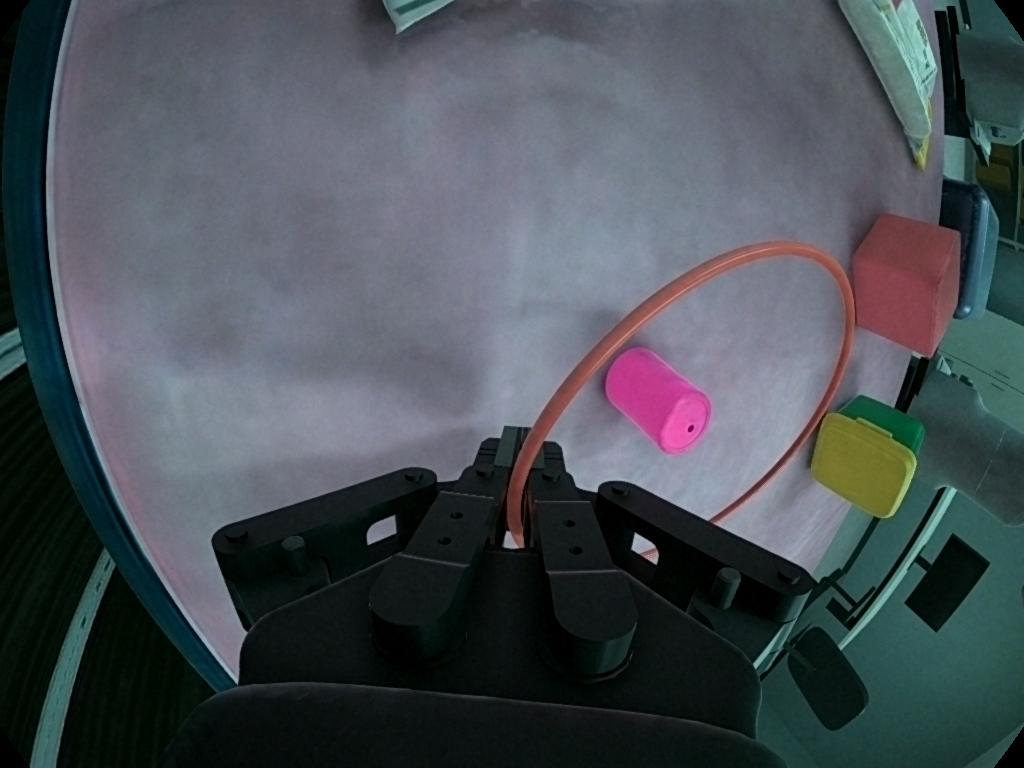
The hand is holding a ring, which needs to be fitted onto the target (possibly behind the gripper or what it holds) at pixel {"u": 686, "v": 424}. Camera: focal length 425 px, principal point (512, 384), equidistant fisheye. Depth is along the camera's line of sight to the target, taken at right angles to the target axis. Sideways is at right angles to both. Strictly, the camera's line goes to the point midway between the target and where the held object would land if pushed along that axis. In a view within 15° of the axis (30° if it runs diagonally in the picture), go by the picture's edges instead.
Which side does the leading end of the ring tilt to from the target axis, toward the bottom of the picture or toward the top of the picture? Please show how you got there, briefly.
Leading end at (709, 442)
10 mm back along its center line: (726, 462)
If it were straight, that would be at (729, 457)
The difference has a component of 6.0 px toward the bottom of the picture
At about 3.06 px/mm, that's 6.0 / 3.06 = 2.0 mm
Its tail end leans asin(2.0 / 10) = 12° that way, so its leading end points toward the top of the picture
Final answer: up
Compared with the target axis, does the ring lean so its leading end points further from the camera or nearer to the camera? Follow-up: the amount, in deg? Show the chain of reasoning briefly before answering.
If it were straight, the ring would be seen about 56° from end-on
It's seen about 64° from end-on
Its tail end leans 64 - 56 = 8° further from the camera, so its leading end points nearer to the camera
Final answer: nearer, 8°
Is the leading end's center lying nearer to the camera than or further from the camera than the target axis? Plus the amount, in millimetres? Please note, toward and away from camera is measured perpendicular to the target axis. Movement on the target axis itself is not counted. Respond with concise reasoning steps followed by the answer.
Leading end at (709, 442), target at (686, 424)
Gap along the axis ≈ 20.9 mm
Pushed straight on, it lands at (673, 414)
Its miss has a component of 16.9 px nearer to the camera
Scale that way ≈ 1.61 px/mm
Offset = 16.9 / 1.61 = 10.5 mm
Final answer: nearer, 10.5 mm
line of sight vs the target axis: 52°
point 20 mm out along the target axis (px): (720, 450)
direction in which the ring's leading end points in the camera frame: [-0.31, -0.60, 0.74]
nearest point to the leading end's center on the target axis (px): (722, 451)
